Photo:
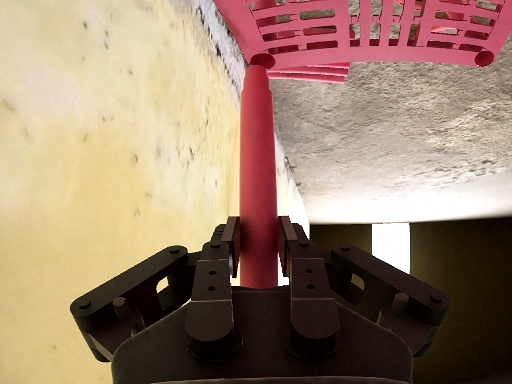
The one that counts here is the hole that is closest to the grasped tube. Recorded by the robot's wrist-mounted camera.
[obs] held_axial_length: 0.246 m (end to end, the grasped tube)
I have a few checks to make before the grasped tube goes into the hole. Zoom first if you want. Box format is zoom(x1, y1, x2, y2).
zoom(190, 10, 320, 140)
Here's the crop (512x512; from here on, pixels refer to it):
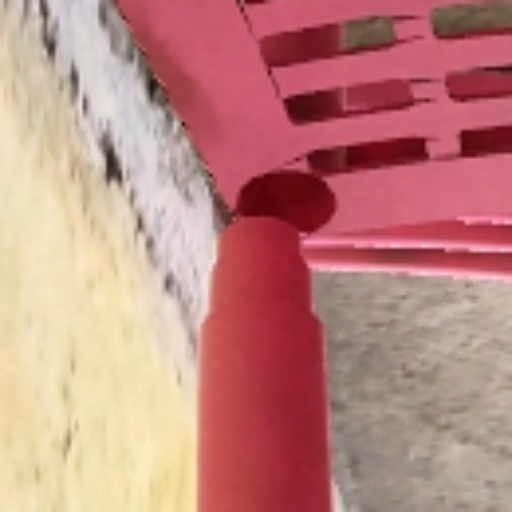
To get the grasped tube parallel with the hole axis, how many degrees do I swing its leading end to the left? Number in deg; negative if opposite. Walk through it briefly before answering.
Leading end at (259, 244)
50 mm back along its center line: (263, 444)
If it were straight, that would be at (248, 449)
The difference has a component of 15.3 px to the right
At about 5.41 px/mm, that's 15.3 / 5.41 = 2.8 mm
Its back end leans asin(2.8 / 50) = 3° that way, so its leading end points to the left
=> -3
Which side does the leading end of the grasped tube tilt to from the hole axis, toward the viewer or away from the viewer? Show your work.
If it were straight, the grasped tube would be seen about 50° from end-on
It's seen about 48° from end-on
Its back end leans 50 - 48 = 2° toward the viewer, so its leading end points away from the viewer
=> away
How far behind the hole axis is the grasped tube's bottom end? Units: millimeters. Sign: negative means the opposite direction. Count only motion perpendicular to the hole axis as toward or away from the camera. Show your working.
Leading end at (259, 244), hole at (287, 203)
Gap along the axis ≈ 10.7 mm
Pushed straight in, it lands at (261, 208)
Its miss has a component of 6.1 px away from the viewer
Scale that way ≈ 3.03 px/mm
Offset = 6.1 / 3.03 = 2.0 mm
=> 2.0
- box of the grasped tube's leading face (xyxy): [216, 215, 302, 271]
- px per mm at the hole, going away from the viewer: 3.0
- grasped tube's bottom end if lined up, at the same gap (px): (285, 239)
